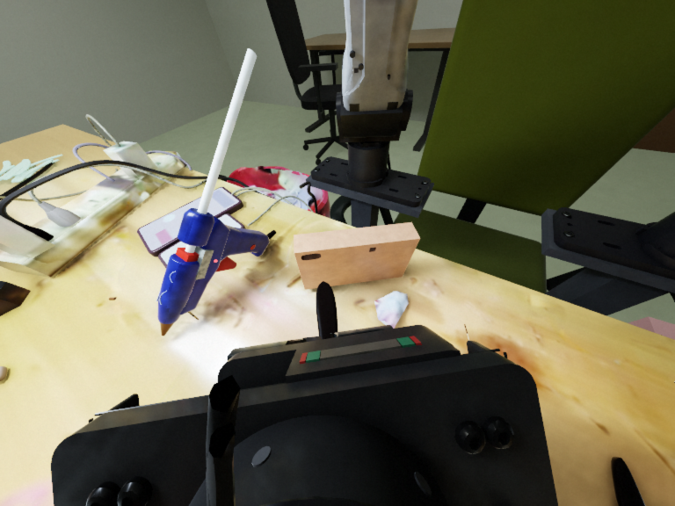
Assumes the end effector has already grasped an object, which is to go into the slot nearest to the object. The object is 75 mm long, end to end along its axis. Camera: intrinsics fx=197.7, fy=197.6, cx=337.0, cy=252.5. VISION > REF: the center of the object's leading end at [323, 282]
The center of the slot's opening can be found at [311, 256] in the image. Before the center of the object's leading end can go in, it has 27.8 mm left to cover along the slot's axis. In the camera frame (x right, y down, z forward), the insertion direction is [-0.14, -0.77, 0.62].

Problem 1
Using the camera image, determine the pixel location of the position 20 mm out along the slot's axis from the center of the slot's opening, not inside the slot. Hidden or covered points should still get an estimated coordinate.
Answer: [312, 275]
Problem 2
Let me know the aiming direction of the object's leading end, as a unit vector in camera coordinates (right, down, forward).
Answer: [-0.12, -0.80, 0.59]
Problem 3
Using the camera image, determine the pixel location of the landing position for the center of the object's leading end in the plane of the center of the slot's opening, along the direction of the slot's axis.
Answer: [320, 257]
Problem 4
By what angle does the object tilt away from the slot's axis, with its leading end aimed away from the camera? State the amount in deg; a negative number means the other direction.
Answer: -2
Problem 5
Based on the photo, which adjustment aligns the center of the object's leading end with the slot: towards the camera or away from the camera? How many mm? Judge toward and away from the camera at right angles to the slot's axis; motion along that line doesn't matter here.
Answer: 1.8 mm towards
